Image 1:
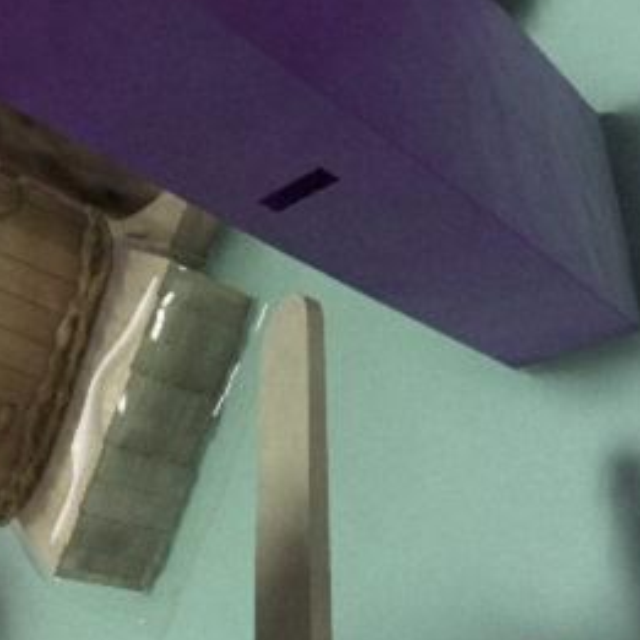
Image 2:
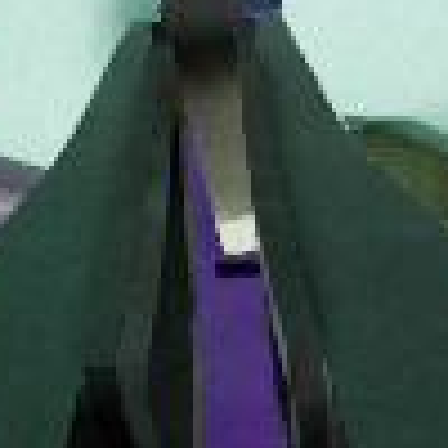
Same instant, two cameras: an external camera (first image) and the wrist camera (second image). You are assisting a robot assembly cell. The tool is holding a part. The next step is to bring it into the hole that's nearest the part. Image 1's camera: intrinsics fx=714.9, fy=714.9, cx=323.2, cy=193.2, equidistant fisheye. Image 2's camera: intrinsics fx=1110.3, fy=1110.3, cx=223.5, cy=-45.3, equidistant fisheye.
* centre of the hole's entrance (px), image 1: (297, 190)
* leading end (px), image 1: (291, 300)
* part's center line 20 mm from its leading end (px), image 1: (290, 475)
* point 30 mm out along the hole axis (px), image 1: (279, 440)
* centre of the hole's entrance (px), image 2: (241, 268)
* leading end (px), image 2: (247, 246)
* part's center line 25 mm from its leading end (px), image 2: (239, 209)
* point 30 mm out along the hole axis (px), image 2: (256, 219)
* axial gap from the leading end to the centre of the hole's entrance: 14.4 mm
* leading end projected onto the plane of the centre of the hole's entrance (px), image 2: (240, 268)
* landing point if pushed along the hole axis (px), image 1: (299, 190)

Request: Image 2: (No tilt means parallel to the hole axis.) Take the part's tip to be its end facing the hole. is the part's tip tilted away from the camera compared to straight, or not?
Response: yes

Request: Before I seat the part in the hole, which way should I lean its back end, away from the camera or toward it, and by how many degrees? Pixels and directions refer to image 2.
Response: Away from the camera, by 6 degrees.

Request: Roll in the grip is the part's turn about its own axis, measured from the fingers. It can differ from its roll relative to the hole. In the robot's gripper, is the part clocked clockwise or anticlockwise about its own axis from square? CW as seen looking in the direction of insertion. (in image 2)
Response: anticlockwise

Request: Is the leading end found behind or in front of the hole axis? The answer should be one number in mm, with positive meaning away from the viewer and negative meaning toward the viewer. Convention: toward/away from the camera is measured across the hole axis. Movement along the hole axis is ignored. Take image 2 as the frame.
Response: 0.1

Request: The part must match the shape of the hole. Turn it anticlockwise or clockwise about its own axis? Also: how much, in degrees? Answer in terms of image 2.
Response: 13° clockwise

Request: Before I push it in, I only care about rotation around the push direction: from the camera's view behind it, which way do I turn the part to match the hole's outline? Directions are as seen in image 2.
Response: Clockwise

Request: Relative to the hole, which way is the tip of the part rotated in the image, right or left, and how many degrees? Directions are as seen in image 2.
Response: Right, 7 degrees
